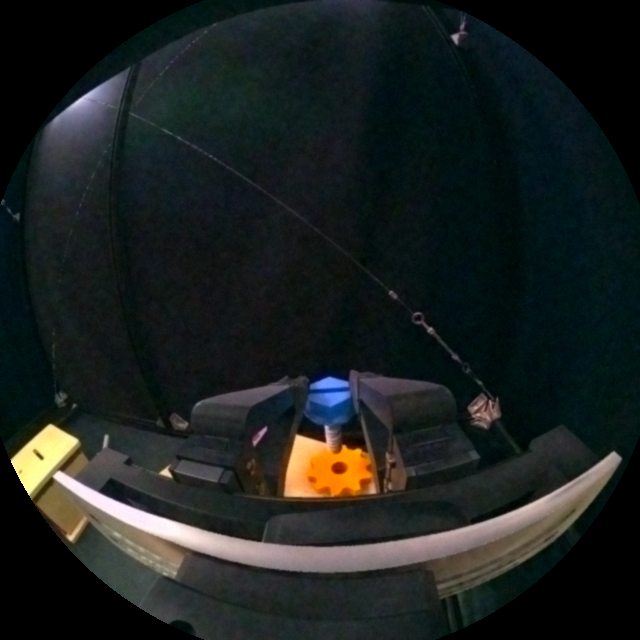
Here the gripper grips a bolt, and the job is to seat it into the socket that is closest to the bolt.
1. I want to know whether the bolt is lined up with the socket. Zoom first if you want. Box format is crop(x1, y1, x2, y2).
crop(290, 390, 400, 500)
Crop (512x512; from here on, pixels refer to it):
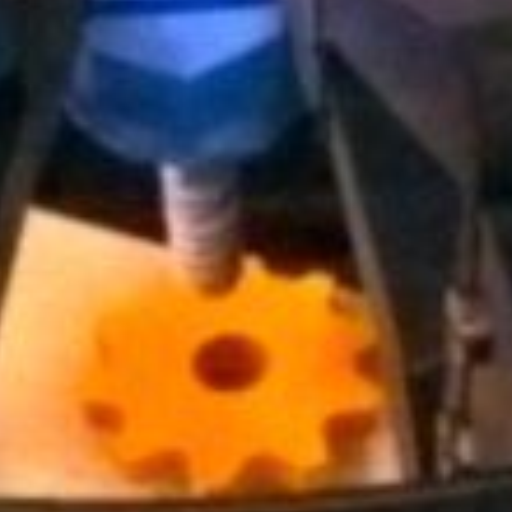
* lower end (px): [209, 271]
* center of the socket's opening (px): [230, 361]
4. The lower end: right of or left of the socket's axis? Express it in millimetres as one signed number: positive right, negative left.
-1.9
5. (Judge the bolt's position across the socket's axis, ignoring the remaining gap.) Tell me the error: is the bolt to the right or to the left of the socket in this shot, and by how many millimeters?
To the left, 1.9 millimeters
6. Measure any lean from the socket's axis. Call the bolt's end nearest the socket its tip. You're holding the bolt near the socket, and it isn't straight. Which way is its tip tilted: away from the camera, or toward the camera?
away
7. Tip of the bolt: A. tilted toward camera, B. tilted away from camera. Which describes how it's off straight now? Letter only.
B
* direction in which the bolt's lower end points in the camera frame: [0.09, 0.91, 0.39]
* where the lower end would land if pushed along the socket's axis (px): [220, 362]
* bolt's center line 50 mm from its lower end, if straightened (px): [182, 26]
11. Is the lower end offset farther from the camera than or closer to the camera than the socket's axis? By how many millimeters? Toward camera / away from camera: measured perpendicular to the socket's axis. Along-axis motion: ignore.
farther, 0.2 mm
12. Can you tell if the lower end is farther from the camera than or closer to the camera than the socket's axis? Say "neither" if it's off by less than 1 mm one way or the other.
neither
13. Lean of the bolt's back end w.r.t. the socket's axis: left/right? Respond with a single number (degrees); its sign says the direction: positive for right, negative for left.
0.7
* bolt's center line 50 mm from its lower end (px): [190, 53]
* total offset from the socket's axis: 1.9 mm
